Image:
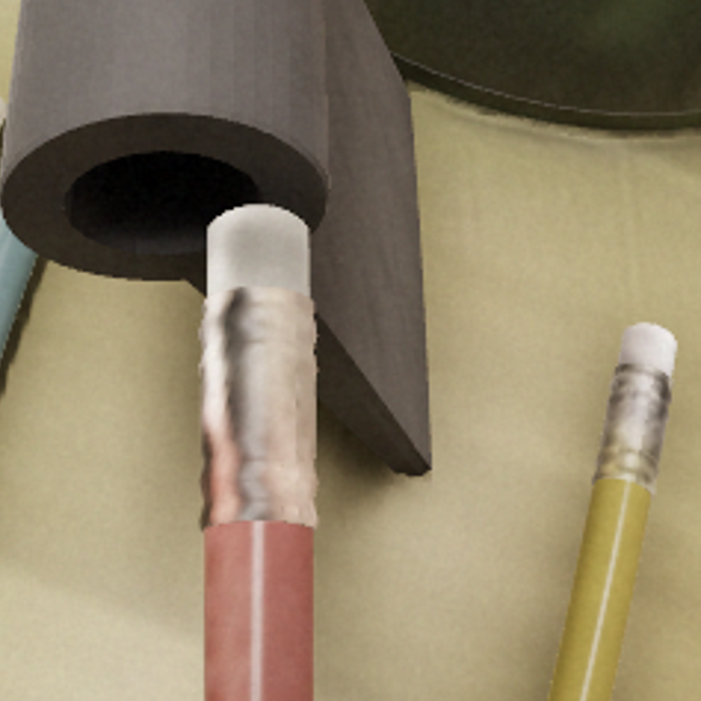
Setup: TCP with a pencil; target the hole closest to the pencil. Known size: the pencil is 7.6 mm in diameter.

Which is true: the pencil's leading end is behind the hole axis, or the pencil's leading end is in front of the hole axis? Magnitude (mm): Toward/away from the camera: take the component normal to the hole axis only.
behind, 0.2 mm
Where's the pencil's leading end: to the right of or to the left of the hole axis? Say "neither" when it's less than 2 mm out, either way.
right
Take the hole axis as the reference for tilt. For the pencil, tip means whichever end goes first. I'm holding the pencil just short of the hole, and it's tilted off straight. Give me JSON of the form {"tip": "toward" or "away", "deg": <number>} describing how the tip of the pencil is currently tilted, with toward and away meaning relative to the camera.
{"tip": "toward", "deg": 6}
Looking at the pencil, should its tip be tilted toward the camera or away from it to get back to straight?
away
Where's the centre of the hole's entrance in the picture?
x=163, y=206
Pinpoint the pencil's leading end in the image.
x=258, y=221
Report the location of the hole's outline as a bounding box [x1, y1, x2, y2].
[64, 152, 263, 253]
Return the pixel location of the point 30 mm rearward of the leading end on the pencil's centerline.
x=258, y=637
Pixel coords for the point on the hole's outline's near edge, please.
x=160, y=151
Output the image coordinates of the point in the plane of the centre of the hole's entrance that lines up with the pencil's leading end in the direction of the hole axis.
x=258, y=207
